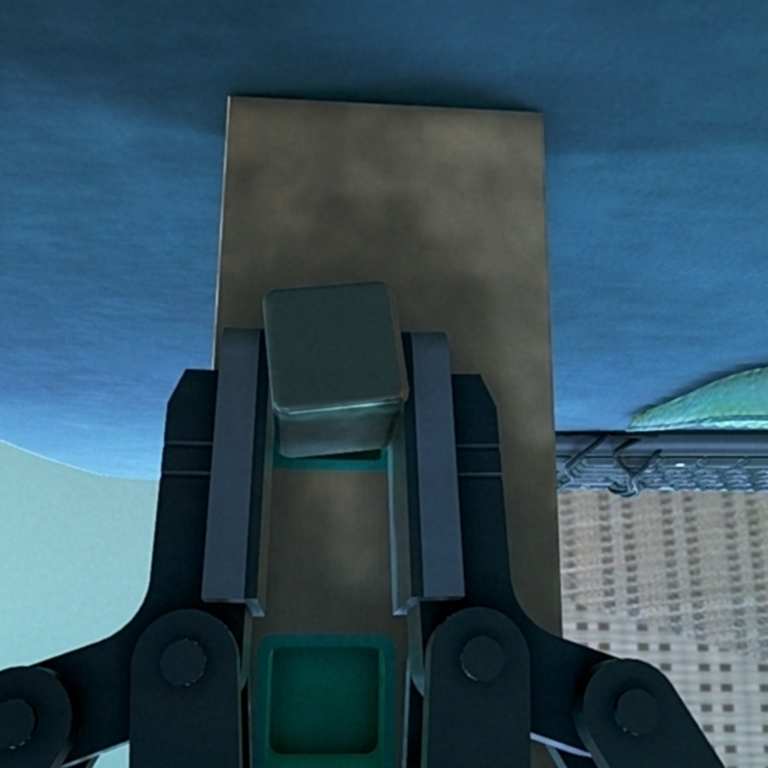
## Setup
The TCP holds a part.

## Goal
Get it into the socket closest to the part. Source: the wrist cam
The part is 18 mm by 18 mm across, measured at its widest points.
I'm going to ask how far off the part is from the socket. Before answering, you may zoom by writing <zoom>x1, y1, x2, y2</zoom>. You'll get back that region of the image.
<zoom>200, 280, 430, 510</zoom>
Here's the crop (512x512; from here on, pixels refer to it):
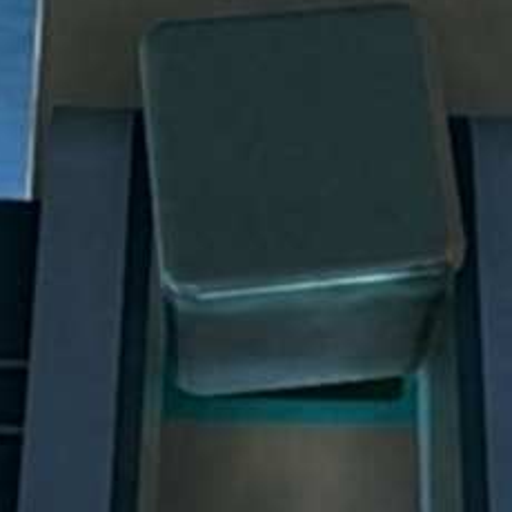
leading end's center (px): (289, 267)
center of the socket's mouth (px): (296, 279)
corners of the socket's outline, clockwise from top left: (179, 159), (418, 166), (416, 402), (169, 397)
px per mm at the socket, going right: 12.7
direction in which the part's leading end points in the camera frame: [-0.09, 0.35, 0.93]
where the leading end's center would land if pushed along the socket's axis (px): (287, 306)
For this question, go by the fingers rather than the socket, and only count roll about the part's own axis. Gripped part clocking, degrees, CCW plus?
+6.8°
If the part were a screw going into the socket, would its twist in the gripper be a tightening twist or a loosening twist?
It would be a loosening twist of 6.8 degrees.
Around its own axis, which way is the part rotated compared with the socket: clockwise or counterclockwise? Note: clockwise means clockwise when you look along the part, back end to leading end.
counterclockwise
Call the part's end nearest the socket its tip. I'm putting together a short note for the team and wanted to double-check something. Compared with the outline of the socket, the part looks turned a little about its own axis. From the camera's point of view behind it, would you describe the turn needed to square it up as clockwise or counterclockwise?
Clockwise
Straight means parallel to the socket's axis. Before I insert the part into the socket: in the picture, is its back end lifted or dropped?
Lifted
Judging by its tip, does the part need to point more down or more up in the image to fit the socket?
up
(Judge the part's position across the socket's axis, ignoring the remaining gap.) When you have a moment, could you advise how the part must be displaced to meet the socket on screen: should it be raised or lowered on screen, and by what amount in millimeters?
Raised, 2.2 mm
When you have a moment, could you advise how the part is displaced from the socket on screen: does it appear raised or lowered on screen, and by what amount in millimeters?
Lowered, 2.2 mm
